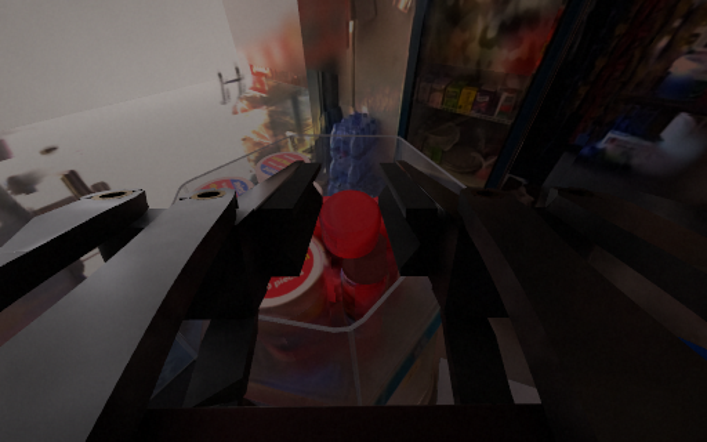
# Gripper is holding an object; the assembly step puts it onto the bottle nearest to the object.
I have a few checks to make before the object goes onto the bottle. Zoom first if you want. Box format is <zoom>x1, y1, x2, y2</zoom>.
<zoom>270, 170, 410, 310</zoom>
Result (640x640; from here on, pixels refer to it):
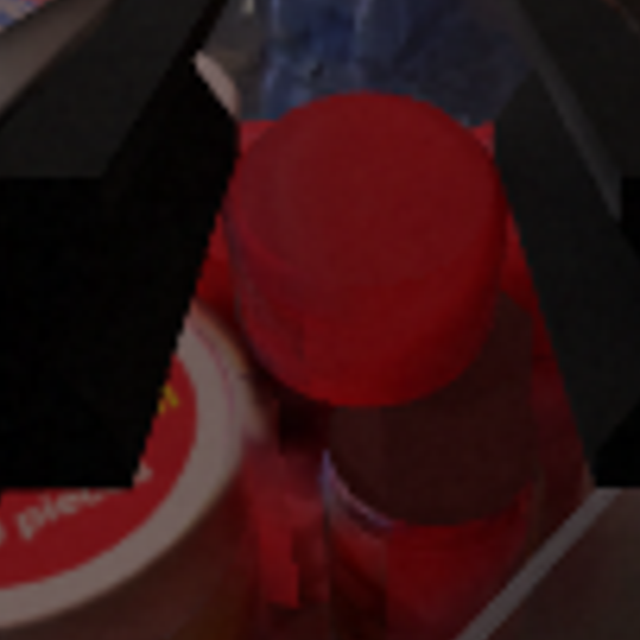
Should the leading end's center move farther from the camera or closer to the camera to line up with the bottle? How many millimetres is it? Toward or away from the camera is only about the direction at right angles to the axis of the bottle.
1 mm closer
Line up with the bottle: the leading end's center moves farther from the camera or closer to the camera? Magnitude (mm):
1 mm closer
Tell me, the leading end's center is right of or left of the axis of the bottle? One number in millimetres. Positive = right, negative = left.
-8
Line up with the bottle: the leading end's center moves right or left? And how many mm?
8 mm right
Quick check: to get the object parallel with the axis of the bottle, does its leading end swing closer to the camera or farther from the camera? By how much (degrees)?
9 degrees closer
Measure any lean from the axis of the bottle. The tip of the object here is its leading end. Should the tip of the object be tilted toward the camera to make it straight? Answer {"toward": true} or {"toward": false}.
{"toward": true}
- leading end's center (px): (366, 294)
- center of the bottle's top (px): (435, 338)
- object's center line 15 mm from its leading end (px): (366, 210)
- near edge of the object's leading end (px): (363, 409)
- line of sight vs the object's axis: 35 degrees
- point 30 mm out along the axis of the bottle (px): (442, 129)
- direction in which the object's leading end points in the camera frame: [-0.01, 0.61, 0.79]
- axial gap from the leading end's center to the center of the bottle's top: 6 mm
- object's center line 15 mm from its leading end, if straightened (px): (363, 193)
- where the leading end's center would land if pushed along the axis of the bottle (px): (367, 329)
